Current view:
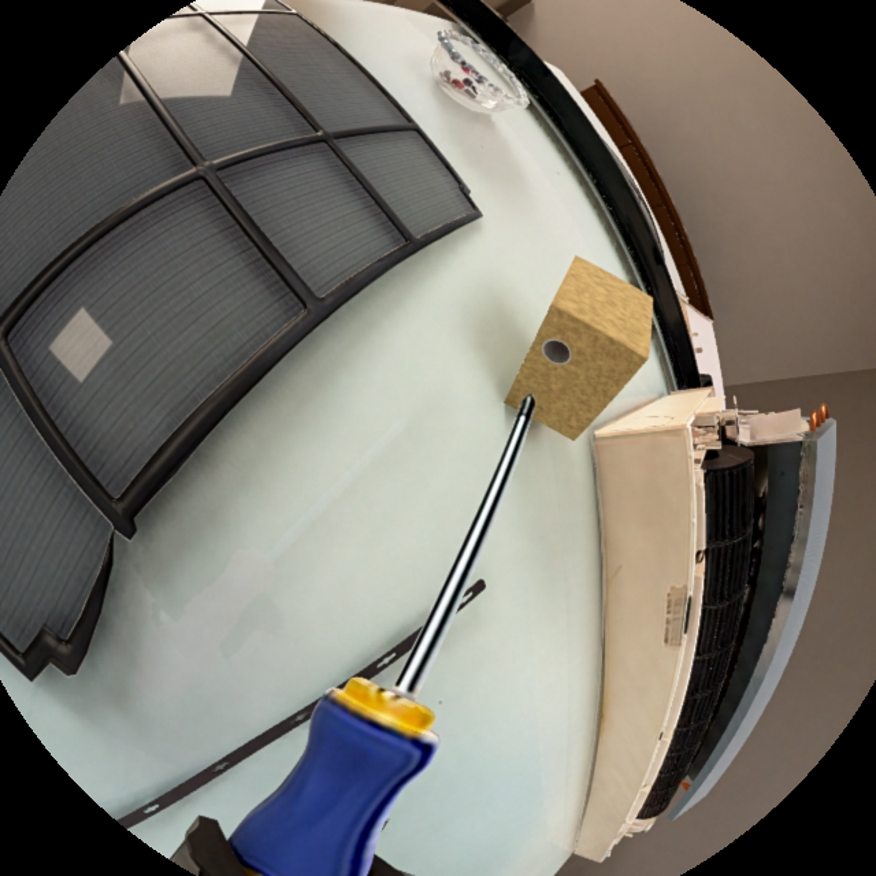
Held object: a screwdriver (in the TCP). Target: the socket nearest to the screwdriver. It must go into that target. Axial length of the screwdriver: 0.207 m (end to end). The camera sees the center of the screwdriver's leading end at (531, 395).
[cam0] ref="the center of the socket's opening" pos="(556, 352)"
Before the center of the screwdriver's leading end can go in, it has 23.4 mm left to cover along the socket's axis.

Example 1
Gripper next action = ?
Swing the screwdriver's rear end 3° left and 12° away from the camera, pivoting on its leading end. Shift the screwdriver 2.2 mm right and 2.5 mm toward the camera. Then slide it straight in.
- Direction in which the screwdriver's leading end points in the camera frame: [0.40, -0.65, 0.64]
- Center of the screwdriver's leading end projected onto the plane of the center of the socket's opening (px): (549, 354)
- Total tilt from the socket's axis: 13°
